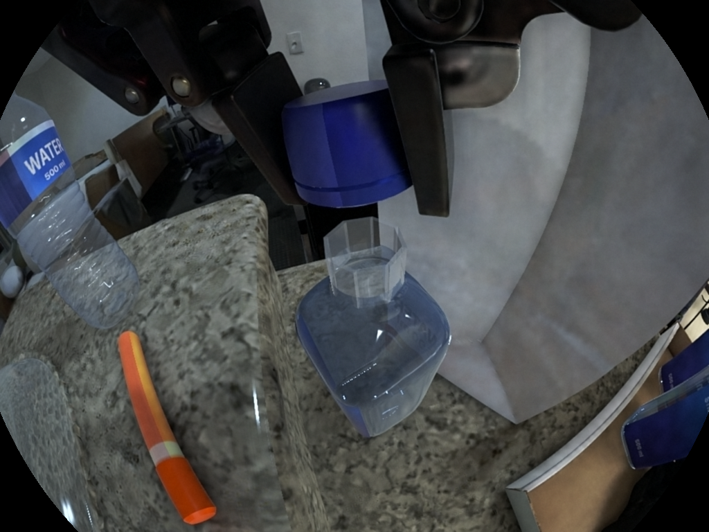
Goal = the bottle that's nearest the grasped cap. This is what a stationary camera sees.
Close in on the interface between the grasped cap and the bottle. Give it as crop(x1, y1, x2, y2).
crop(240, 60, 560, 380)
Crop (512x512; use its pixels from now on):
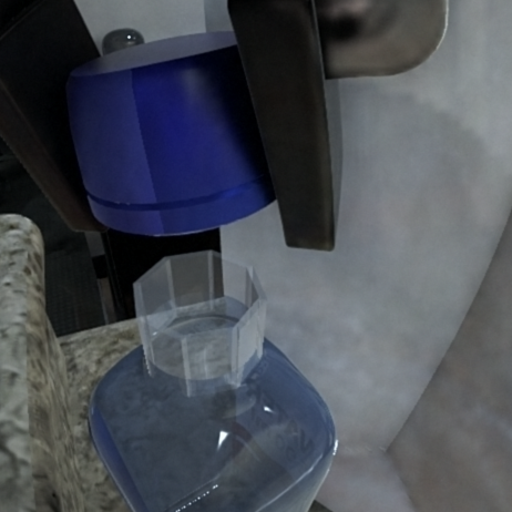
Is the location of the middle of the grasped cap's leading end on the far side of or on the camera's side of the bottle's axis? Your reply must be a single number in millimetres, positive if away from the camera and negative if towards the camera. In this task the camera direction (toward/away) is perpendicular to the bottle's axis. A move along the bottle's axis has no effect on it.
-1.1
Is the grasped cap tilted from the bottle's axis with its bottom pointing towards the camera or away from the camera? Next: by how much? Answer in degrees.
1.0° towards
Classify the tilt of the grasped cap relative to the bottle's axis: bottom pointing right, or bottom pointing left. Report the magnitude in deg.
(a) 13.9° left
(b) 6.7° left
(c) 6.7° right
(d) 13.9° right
c
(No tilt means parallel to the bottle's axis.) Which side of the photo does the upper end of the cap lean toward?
The left.
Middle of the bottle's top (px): (197, 290)
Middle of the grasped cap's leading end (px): (191, 183)
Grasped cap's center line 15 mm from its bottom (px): (171, 91)
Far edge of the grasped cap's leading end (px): (188, 147)
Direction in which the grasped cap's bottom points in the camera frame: [0.19, 0.69, 0.70]
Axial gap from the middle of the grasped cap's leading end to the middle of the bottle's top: 23.3 mm
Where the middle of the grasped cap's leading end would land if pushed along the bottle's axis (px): (199, 294)
